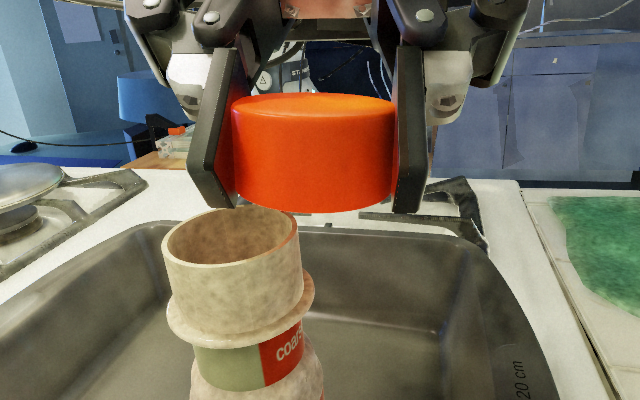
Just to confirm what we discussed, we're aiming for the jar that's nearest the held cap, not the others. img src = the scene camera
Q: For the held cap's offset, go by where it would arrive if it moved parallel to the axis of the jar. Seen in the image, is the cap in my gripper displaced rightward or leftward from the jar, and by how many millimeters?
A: Rightward, 24.8 mm
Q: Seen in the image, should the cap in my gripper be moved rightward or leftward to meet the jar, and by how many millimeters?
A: Leftward, 24.8 mm
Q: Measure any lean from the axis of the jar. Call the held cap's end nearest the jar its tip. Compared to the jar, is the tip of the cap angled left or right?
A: Left.
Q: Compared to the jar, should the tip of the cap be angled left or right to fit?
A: Right.
